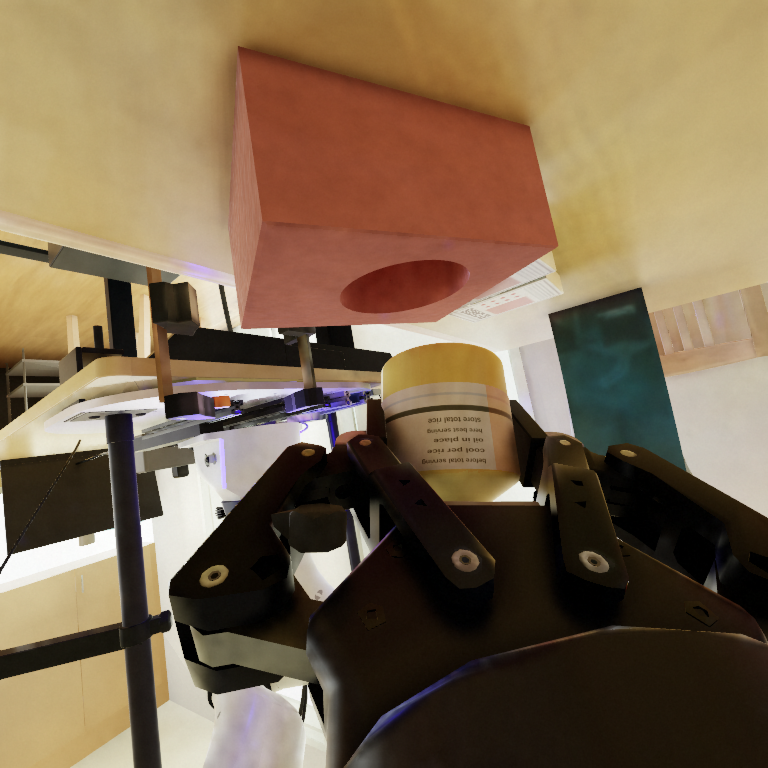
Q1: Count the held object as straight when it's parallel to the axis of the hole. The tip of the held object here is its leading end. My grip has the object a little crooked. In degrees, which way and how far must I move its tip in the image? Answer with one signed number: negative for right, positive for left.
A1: 6°

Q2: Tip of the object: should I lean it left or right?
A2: Left.

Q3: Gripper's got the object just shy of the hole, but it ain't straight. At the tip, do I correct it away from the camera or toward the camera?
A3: Toward

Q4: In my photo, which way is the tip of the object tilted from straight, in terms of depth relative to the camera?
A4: Away from the camera

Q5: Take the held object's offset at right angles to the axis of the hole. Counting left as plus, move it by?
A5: 9.4 mm

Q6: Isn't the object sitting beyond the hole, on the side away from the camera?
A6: Yes
